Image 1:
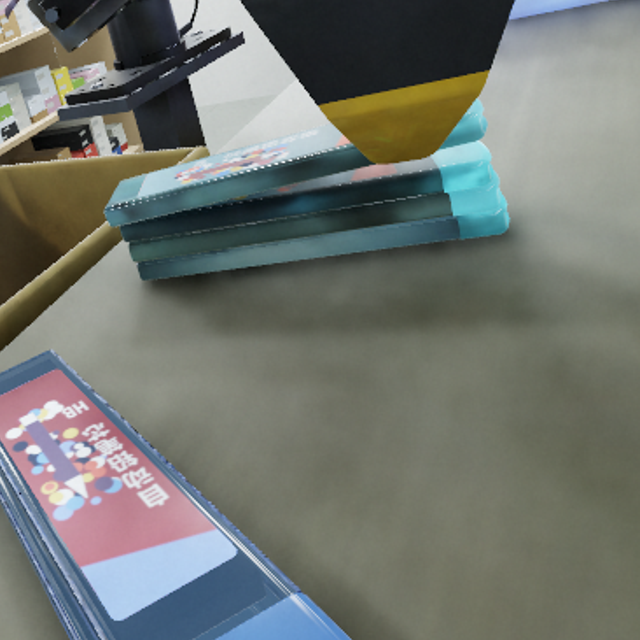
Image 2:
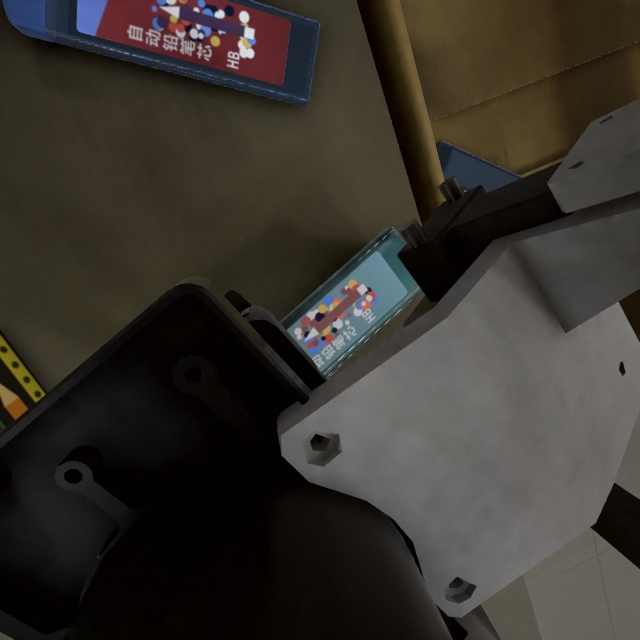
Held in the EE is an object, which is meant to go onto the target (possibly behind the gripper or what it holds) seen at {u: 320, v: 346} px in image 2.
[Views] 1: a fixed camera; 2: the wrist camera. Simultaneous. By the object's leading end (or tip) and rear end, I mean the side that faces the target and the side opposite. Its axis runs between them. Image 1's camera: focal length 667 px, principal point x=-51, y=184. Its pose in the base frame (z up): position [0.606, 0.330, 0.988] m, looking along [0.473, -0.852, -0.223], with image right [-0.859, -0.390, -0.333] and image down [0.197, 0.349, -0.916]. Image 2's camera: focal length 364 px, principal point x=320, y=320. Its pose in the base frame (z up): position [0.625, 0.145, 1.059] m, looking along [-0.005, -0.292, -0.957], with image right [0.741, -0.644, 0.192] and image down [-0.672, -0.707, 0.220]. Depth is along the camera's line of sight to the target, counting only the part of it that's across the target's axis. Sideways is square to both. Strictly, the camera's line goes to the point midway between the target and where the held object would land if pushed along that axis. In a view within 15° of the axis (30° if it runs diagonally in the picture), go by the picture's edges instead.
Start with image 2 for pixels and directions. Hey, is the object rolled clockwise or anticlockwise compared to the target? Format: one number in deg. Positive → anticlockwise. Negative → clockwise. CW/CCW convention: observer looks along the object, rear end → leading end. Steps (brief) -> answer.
Across its leading end, its midline runs from x=215, y=423 to x=404, y=253
Matched to the target, that would run from x=218, y=426 to x=402, y=250
So it's rolled about 2° clockwise
Answer: -2
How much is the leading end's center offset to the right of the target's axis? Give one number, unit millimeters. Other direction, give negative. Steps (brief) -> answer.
Leading end at x=312, y=336, target at x=320, y=346
Gap along the axis ≈ 5.7 mm
Pushed straight on, it lands at x=310, y=333
Its miss has a component of 10.0 px to the left
Scale that way ≈ 2.12 px/mm
Offset = 10.0 / 2.12 = 4.7 mm
Answer: -4.7
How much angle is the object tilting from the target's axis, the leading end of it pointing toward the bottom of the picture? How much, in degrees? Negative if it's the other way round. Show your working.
Leading end at x=312, y=336
10 mm back along its center line: x=317, y=341
If it were straight, that would be at x=316, y=342
The difference has a component of 1.3 px toward the top of the picture
At about 2.29 px/mm, that's 1.3 / 2.29 = 0.6 mm
Its rear end leans asin(0.6 / 10) = 3° that way, so its leading end points toward the bottom of the picture
Answer: 3
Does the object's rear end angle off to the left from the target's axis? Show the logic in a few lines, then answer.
Leading end at x=312, y=336
10 mm back along its center line: x=317, y=341
If it were straight, that would be at x=316, y=342
The difference has a component of 1.3 px to the right
At about 2.34 px/mm, that's 1.3 / 2.34 = 0.6 mm
Its rear end leans asin(0.6 / 10) = 3° that way, so its leading end points to the left
Answer: no
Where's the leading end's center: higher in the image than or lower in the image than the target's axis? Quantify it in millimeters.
higher, 7.0 mm
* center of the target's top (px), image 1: x=284, y=180
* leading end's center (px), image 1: x=278, y=173
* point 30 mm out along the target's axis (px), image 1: x=264, y=98
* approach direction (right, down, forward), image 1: [0.33, 0.92, 0.22]
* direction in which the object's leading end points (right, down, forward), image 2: [-0.25, -0.16, 0.96]
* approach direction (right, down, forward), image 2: [-0.19, -0.22, 0.96]
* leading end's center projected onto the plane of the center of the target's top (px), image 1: x=281, y=189
